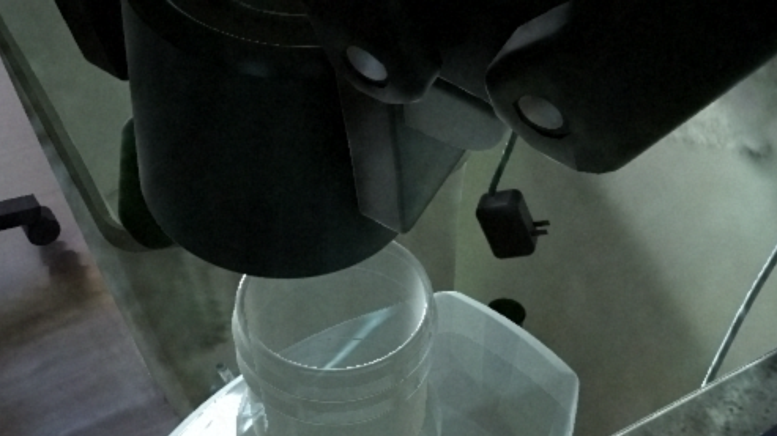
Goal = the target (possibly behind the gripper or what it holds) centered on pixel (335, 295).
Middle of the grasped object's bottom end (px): (282, 172)
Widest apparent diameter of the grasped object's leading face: 279 px
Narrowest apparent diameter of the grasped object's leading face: 201 px
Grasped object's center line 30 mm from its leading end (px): (287, 17)
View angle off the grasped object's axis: 42 degrees
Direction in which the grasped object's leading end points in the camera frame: [-0.16, 0.60, 0.79]
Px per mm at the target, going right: 5.8

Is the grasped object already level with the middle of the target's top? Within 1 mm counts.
No
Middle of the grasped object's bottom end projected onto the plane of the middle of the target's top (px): (294, 306)
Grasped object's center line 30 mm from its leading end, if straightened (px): (267, 4)

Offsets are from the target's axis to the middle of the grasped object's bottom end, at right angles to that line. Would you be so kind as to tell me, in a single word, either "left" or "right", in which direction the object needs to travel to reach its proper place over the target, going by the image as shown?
right

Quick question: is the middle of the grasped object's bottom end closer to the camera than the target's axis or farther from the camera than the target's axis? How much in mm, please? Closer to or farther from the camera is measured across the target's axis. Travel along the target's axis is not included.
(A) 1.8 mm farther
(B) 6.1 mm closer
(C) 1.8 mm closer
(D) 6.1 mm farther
C

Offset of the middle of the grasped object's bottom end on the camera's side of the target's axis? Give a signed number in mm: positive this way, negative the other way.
1.8

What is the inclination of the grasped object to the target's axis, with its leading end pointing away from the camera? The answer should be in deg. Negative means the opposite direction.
5

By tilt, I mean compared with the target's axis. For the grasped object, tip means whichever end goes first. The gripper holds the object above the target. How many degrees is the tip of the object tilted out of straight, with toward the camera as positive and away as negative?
-5°

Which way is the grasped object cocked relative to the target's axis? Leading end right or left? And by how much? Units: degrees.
Left, 5 degrees

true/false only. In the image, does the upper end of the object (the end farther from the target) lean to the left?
false
